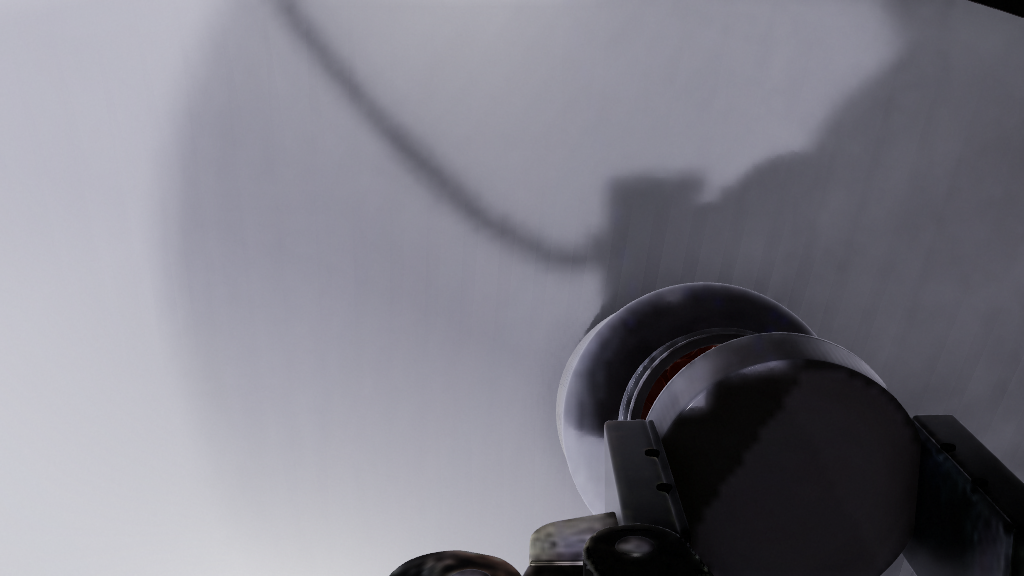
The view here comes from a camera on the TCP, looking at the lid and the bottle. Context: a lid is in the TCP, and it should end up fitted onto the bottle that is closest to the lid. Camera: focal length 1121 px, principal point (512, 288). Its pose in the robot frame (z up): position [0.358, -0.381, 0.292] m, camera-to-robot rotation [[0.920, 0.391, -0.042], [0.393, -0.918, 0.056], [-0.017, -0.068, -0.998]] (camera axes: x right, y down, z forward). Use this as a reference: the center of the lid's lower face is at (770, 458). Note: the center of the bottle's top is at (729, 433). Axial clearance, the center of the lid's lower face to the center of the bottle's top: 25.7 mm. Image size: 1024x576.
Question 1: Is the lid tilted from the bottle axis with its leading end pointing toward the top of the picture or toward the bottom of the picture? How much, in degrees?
up, 20°

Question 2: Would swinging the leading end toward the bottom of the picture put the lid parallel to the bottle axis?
yes

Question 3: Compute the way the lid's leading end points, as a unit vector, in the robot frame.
[-0.15, 0.30, -0.94]

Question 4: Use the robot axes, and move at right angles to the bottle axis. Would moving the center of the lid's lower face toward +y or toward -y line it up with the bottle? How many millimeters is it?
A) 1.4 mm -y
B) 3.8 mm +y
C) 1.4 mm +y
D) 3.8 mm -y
C

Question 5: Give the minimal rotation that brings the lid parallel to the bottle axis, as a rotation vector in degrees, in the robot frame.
[-18, -9, 0]

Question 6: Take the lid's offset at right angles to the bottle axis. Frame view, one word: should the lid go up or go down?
up

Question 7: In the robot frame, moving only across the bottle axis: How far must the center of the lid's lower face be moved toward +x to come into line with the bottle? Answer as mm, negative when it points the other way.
-2.2

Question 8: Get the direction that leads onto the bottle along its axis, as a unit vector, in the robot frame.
[0.00, 0.00, -1.00]
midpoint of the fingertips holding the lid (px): (772, 479)
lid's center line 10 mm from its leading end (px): (786, 488)
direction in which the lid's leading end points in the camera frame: [-0.01, -0.28, 0.96]
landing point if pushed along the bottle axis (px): (738, 445)
